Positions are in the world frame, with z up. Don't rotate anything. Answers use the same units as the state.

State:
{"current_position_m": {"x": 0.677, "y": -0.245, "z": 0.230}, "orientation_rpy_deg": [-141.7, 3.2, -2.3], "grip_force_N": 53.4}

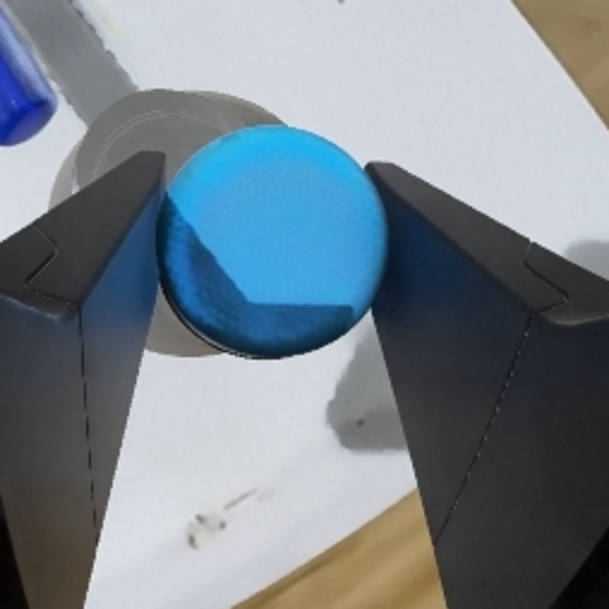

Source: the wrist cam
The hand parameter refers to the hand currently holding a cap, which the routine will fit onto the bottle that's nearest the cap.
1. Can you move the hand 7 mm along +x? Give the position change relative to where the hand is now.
{"x": 0.007, "y": 0.000, "z": 0.000}
